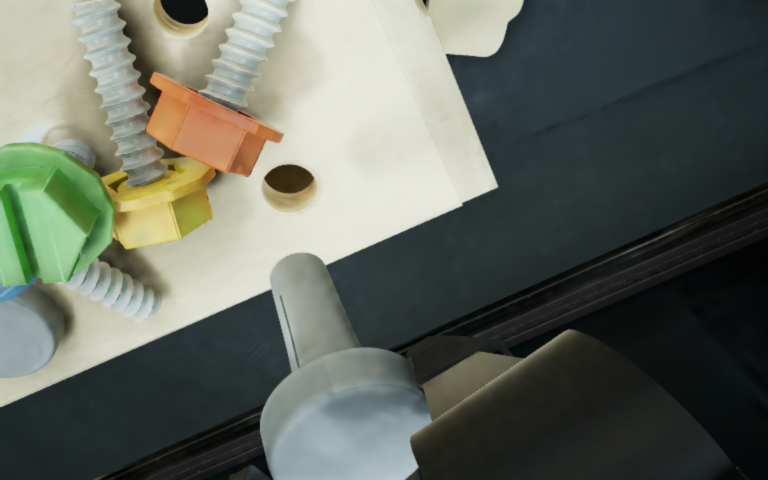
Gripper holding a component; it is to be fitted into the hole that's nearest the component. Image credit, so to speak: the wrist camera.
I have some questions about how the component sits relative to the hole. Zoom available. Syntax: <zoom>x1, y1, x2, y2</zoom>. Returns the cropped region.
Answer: <zoom>120, 100, 450, 430</zoom>
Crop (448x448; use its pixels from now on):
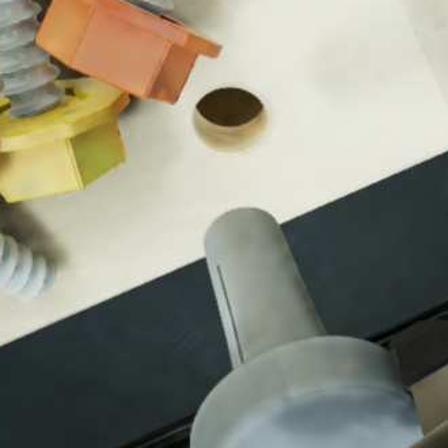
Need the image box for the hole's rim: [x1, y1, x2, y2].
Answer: [192, 87, 267, 153]
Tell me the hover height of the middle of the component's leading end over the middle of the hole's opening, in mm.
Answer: 42 mm
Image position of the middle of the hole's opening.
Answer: (229, 120)
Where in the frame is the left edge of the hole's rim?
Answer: (191, 121)
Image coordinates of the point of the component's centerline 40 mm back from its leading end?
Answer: (296, 396)
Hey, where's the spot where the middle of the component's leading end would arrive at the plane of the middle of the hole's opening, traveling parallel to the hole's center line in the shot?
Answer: (237, 123)
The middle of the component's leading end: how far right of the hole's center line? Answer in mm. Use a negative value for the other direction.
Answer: +2
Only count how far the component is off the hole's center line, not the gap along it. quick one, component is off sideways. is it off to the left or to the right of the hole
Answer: to the right
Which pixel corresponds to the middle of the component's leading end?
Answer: (241, 238)
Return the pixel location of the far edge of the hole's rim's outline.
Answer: (231, 153)
